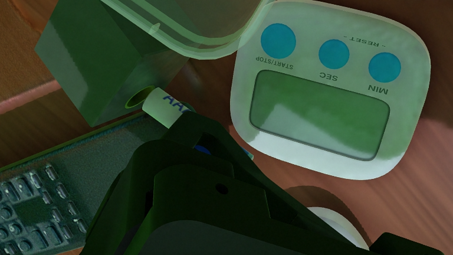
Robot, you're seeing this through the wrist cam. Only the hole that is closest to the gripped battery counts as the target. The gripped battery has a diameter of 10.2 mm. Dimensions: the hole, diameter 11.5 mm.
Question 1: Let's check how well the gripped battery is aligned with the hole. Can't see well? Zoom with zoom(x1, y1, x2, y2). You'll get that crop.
zoom(100, 60, 200, 160)
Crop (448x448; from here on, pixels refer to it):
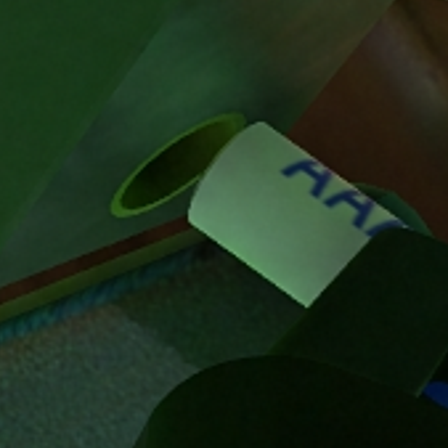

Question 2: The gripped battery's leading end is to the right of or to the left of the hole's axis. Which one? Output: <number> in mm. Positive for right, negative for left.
2.7

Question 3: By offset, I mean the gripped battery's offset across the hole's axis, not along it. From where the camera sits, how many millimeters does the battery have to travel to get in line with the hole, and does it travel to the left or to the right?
2.7 mm, to the left

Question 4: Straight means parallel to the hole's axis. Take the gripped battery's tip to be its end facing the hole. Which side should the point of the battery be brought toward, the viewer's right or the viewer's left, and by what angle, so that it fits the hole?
The viewer's right, 16°

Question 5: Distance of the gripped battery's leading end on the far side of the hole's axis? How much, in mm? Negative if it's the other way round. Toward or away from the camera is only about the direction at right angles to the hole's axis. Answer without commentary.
1.7

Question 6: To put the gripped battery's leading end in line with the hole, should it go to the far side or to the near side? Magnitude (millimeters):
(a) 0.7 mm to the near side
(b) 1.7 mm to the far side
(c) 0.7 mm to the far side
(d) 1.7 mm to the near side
d
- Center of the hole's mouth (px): (178, 165)
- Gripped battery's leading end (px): (222, 169)
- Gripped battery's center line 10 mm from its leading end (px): (318, 238)
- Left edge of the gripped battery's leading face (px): (185, 218)
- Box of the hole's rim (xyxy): [120, 120, 236, 209]
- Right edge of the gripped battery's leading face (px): (260, 120)
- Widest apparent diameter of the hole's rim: 140 px
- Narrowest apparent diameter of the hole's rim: 41 px
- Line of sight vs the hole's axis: 73°
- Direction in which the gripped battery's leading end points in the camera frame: [-0.81, -0.58, 0.11]
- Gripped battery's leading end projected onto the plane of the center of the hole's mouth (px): (208, 150)
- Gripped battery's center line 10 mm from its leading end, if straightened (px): (294, 262)
